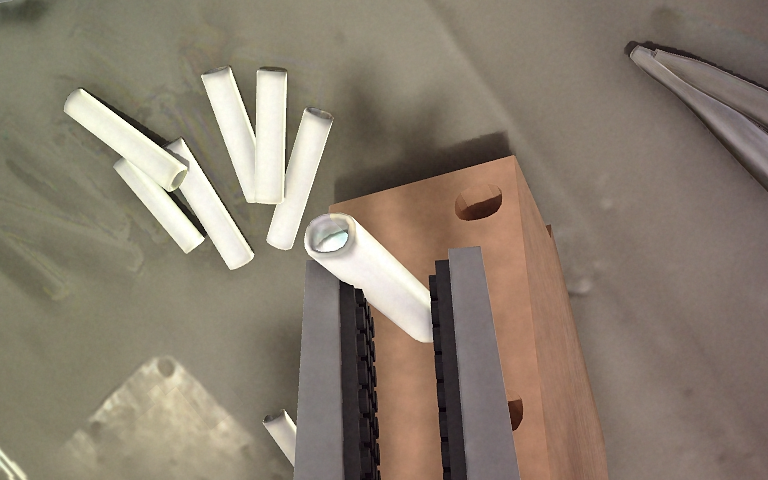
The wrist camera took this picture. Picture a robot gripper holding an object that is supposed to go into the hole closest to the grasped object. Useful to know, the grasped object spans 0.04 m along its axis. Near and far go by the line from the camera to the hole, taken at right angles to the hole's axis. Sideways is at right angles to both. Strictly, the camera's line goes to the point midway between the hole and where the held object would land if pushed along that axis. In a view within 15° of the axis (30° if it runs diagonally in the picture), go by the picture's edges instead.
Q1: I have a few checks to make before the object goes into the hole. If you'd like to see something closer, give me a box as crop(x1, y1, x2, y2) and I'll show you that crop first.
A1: crop(270, 140, 610, 480)
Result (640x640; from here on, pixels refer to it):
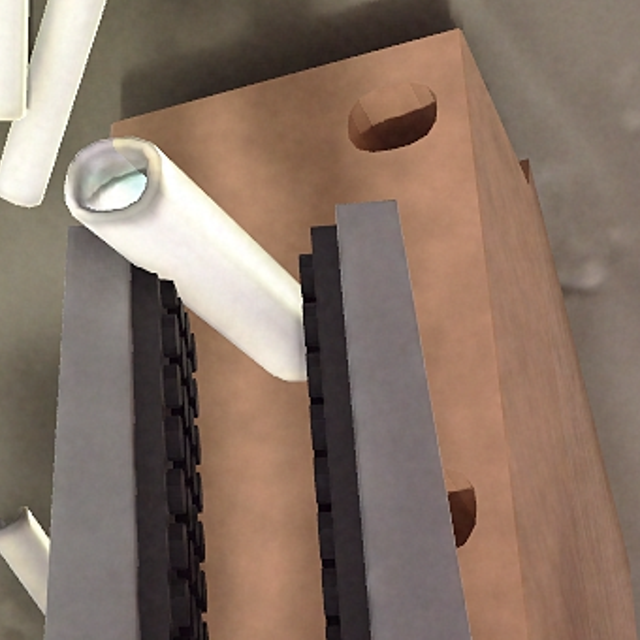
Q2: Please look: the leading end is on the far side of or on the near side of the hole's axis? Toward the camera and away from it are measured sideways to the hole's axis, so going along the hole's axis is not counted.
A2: Far side
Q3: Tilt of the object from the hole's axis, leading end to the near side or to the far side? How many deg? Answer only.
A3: Far side, 13°
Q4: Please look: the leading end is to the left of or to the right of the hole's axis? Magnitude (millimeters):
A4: Left, 0.6 mm
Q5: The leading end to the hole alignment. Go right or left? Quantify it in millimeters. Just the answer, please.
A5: Right, 0.6 mm
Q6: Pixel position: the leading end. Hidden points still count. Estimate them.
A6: [305, 348]
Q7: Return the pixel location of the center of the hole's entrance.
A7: [422, 513]
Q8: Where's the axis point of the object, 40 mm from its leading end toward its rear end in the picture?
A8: [112, 179]
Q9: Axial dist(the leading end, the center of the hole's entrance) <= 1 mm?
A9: No
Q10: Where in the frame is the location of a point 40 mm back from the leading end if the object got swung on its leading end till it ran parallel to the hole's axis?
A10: [111, 58]
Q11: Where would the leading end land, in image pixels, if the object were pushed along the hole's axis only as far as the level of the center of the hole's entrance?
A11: [398, 487]
